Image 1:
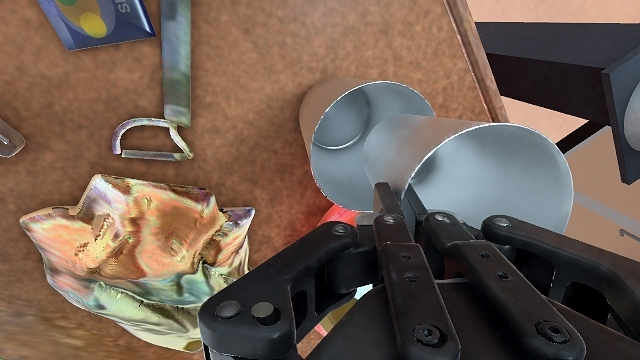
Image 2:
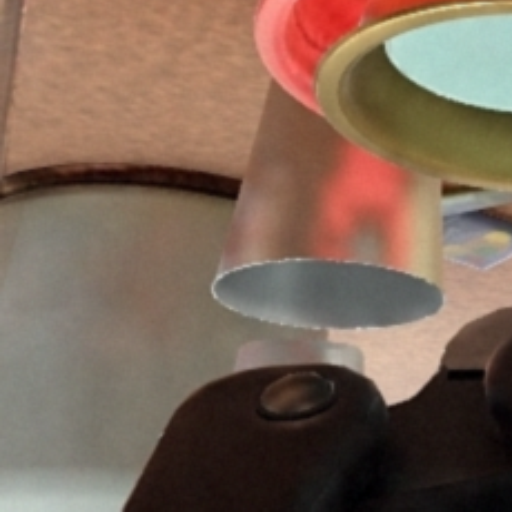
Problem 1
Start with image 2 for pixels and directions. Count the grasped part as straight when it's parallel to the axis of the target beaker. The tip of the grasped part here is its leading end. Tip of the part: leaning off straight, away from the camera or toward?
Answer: Toward
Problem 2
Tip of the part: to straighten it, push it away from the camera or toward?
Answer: Away
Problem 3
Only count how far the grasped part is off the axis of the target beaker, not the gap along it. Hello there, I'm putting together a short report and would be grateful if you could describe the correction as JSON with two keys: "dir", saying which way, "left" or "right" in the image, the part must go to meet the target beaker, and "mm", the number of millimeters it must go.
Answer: {"dir": "right", "mm": 10.2}
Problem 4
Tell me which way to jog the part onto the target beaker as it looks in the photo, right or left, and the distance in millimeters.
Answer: Right, 10.2 millimeters
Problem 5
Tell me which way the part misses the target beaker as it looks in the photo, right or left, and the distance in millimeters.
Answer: Left, 10.2 millimeters
